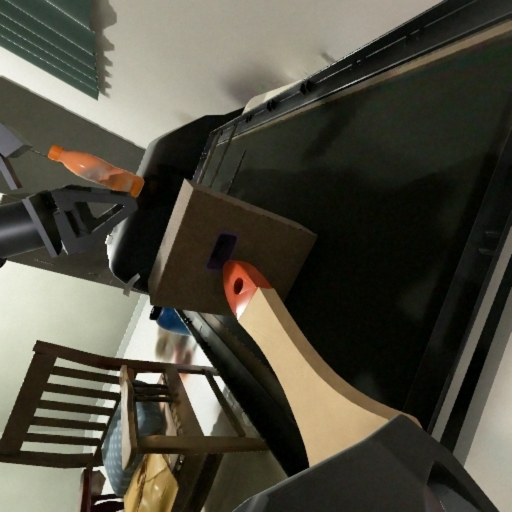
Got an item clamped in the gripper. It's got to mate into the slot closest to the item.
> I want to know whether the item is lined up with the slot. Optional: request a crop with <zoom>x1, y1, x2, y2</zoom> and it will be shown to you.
<zoom>180, 200, 370, 390</zoom>
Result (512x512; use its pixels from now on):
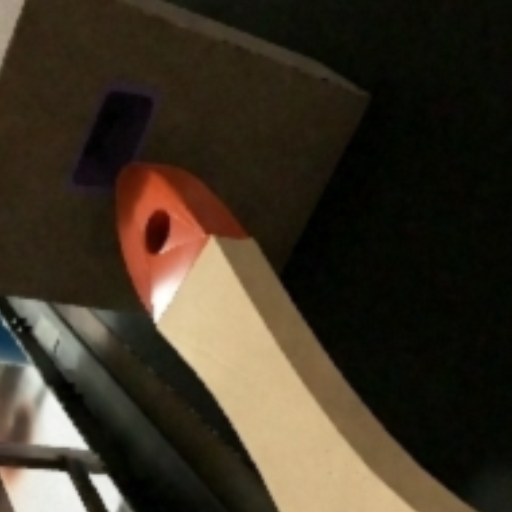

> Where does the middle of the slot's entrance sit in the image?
[113, 141]

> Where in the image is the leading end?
[134, 172]

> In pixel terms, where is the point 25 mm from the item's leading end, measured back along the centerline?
[181, 246]

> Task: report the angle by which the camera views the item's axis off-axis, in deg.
41

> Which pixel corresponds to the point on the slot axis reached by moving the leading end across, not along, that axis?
[128, 163]

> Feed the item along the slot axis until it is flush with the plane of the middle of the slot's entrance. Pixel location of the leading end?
[118, 149]

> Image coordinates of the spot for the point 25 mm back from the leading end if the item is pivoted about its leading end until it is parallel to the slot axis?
[175, 232]

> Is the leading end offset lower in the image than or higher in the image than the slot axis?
Lower

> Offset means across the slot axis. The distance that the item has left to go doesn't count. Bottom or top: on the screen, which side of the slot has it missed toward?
bottom

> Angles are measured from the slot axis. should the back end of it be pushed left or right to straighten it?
left

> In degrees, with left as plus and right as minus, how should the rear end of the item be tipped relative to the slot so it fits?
+3°

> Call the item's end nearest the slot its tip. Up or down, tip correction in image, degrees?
Down 9°

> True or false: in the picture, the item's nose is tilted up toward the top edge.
True

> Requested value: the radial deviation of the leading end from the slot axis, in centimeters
0.25
